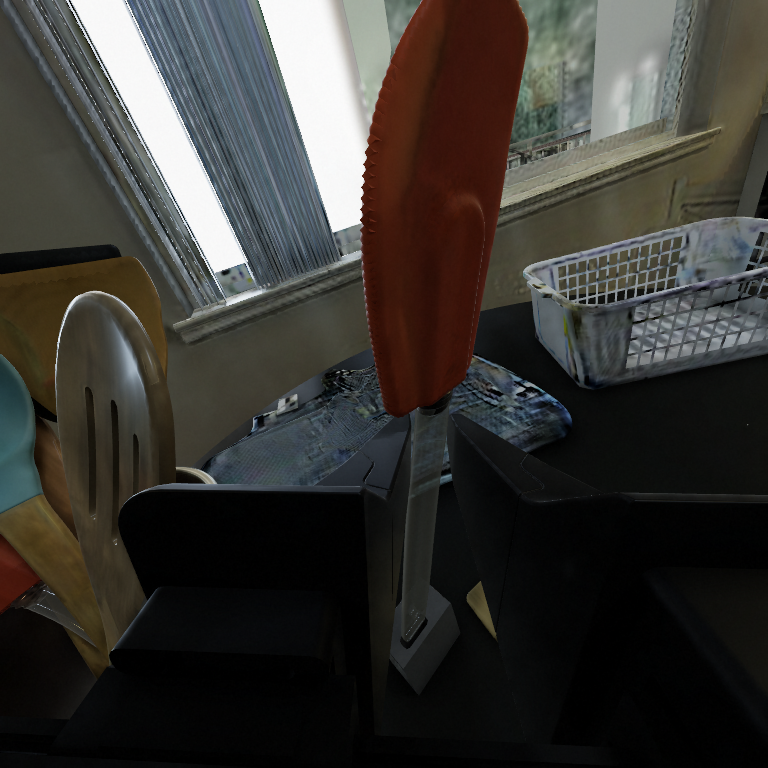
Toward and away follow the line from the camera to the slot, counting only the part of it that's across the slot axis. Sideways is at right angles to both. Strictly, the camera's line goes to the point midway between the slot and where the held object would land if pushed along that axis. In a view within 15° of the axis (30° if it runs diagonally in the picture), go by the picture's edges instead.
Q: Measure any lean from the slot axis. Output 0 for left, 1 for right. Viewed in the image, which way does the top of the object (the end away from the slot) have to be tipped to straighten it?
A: 0
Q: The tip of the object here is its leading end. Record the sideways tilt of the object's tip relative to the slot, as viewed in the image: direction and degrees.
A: Left, 12°
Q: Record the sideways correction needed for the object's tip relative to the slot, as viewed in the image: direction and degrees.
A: Right, 12°
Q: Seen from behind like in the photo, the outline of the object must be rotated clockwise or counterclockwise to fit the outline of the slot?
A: clockwise
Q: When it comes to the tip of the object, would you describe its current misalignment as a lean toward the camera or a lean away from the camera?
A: Away
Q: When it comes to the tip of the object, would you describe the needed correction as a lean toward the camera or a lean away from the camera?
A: Toward
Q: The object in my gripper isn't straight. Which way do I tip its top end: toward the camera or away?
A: Away from the camera.
